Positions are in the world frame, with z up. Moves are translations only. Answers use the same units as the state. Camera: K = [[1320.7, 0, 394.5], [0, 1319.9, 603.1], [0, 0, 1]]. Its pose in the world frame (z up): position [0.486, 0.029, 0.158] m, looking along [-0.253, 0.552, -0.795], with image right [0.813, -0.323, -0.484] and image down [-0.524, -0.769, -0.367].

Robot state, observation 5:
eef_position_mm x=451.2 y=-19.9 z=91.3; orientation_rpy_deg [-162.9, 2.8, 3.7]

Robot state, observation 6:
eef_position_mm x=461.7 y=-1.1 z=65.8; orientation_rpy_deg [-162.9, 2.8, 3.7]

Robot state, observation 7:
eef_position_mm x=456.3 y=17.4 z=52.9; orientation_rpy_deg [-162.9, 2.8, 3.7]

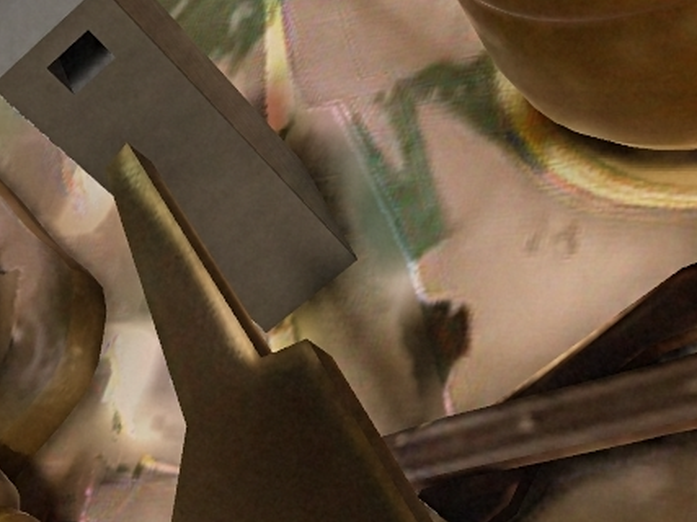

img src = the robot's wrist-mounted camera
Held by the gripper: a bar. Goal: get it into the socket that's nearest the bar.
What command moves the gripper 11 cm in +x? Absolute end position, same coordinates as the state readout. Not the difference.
x=566.3 y=17.4 z=52.9
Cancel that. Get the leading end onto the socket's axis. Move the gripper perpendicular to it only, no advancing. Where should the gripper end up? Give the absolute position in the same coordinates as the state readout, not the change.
x=457.6 y=17.5 z=57.4
